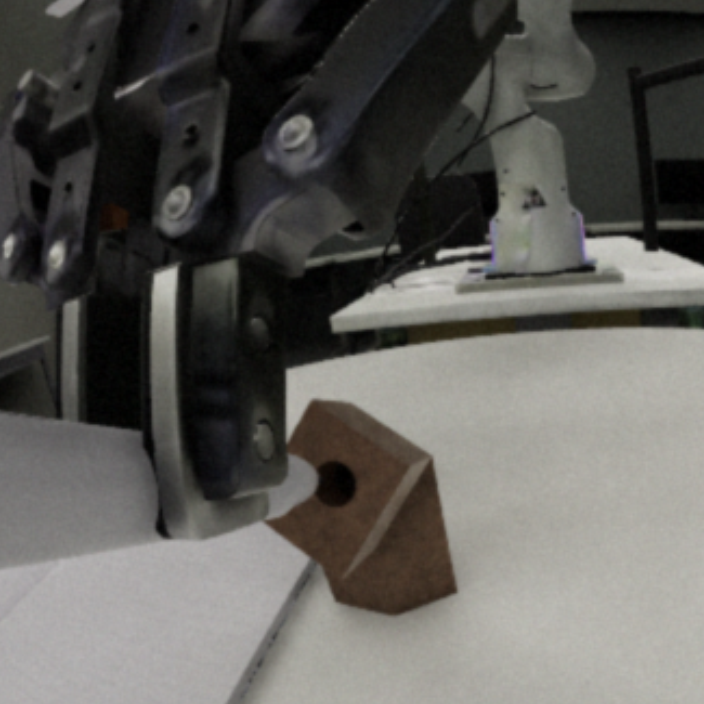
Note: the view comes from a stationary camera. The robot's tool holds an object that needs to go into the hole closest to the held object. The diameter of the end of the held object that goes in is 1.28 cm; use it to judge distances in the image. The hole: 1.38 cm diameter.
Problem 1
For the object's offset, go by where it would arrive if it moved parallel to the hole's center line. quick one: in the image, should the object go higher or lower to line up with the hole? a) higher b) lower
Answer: b
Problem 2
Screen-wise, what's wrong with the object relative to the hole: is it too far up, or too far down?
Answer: It's too far up on the screen.
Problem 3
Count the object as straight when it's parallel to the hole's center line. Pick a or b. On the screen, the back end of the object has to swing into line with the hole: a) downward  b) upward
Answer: a
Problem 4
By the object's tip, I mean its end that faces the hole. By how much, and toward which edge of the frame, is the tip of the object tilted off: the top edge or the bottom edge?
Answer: 5° toward the bottom edge
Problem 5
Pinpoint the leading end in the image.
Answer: (317, 478)
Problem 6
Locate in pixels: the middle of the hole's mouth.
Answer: (333, 484)
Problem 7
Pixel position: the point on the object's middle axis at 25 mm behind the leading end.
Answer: (273, 481)
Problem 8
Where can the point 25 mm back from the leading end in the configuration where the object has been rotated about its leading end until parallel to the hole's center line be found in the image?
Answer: (276, 490)
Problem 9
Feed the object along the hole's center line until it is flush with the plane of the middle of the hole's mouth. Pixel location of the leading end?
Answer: (332, 474)
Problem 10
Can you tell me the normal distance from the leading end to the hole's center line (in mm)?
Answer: 3.0
